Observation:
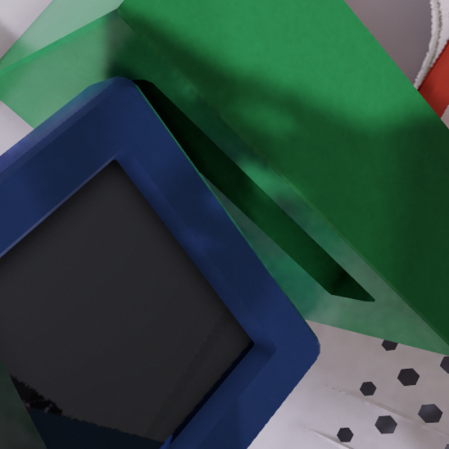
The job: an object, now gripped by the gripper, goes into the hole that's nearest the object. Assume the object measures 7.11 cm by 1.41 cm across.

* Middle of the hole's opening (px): (251, 201)

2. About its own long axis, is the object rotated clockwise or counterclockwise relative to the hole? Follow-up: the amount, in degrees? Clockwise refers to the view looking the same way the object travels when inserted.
Counterclockwise, 0.9°

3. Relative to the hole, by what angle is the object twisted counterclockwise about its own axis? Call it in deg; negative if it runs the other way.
0.9

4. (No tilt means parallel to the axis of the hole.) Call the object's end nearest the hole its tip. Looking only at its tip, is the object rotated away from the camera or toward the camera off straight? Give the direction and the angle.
Away from the camera, 4.4°
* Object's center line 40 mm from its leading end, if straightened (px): (102, 400)

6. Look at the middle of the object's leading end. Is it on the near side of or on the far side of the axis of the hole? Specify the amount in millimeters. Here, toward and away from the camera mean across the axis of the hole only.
Near side, 2 mm

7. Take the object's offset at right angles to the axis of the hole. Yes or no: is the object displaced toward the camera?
Yes
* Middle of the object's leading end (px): (219, 217)

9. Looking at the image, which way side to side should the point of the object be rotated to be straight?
Left

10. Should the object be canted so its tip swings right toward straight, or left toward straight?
Left
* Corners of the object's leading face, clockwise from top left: (101, 78), (131, 68), (331, 348), (288, 334)
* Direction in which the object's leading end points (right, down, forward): [0.66, -0.61, 0.43]
